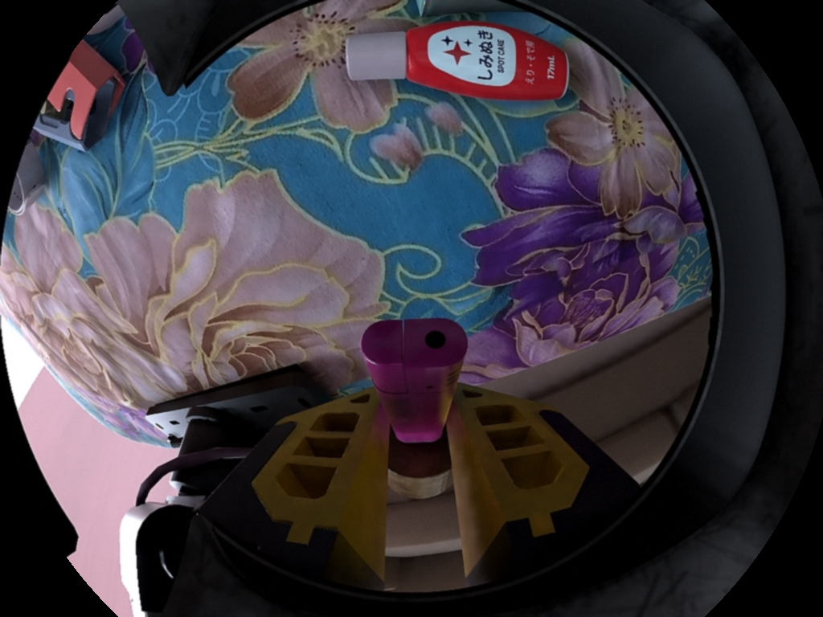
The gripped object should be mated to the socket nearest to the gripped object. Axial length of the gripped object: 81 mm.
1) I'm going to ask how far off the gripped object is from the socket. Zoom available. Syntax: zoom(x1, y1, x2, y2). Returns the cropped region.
zoom(340, 290, 550, 500)
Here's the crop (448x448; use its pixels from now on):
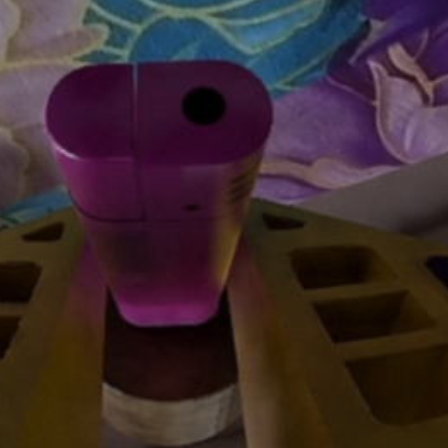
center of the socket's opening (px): (168, 306)
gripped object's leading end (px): (168, 301)
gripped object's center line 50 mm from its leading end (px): (163, 223)
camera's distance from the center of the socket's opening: 13.2 cm
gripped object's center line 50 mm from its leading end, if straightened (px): (161, 135)
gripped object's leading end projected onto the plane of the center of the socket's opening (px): (168, 307)
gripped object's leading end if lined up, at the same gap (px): (168, 299)
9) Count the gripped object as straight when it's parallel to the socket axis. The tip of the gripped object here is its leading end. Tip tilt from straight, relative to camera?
16° away from the camera.
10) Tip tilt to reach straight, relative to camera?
16° toward the camera.
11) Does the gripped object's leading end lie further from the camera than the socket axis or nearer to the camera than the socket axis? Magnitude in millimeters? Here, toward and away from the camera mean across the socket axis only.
nearer, 0.4 mm
